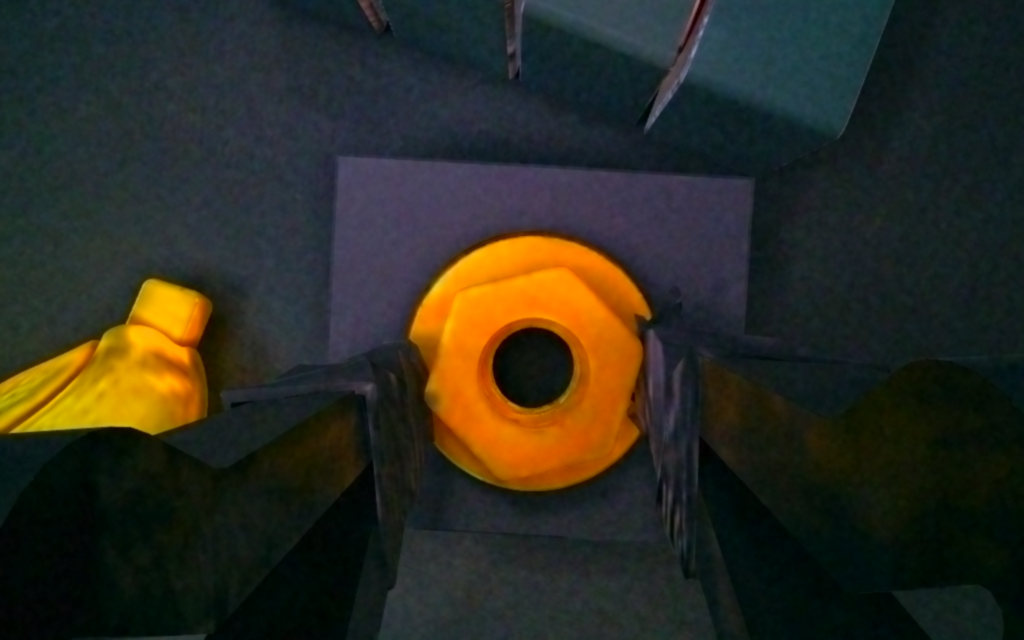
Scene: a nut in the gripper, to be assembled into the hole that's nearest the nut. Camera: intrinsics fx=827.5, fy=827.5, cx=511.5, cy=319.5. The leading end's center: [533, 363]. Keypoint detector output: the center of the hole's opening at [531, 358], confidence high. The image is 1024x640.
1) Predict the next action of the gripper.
It's lined up and straight, so guide it straight in.

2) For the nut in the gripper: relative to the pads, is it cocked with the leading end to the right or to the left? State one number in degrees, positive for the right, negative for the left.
-1
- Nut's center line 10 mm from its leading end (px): [533, 371]
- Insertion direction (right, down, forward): [0.01, -0.03, 1.00]
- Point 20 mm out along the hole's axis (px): [534, 372]
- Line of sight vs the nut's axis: 6°
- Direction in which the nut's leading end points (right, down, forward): [0.02, -0.05, 1.00]

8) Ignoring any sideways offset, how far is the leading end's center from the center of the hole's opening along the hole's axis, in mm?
Can't tell exactly when looking along the axis: roughly 3 to 16 mm. A side view would help.
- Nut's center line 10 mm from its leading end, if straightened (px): [534, 370]
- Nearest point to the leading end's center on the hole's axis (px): [532, 361]
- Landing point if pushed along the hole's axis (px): [532, 360]
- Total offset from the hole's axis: 0.3 mm
